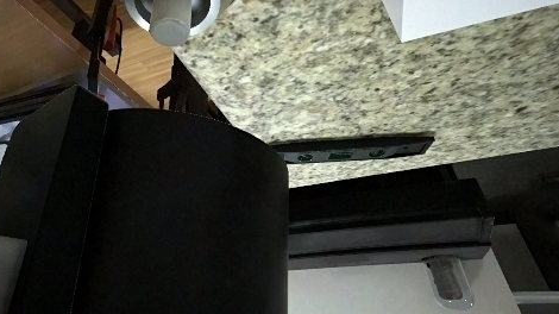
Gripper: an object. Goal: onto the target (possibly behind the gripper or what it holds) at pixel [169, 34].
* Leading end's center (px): [177, 166]
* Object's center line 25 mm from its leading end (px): [154, 283]
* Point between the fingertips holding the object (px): [158, 159]
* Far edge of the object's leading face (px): [173, 198]
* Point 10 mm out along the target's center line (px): [166, 59]
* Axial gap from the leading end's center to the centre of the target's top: 38.1 mm
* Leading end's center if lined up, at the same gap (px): [157, 152]
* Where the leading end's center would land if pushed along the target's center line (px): [184, 50]
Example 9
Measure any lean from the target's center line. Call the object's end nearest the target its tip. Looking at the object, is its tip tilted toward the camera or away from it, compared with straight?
toward
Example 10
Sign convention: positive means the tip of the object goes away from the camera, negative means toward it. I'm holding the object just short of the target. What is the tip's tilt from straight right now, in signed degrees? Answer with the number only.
-3
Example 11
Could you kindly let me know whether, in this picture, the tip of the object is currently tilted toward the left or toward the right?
The tip is tilted toward the right.
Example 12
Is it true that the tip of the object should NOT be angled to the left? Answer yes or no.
no
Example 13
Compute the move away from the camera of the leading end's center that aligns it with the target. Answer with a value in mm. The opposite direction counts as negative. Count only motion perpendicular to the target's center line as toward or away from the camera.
-6.3
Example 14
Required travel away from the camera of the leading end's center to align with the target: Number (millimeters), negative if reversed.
-6.3
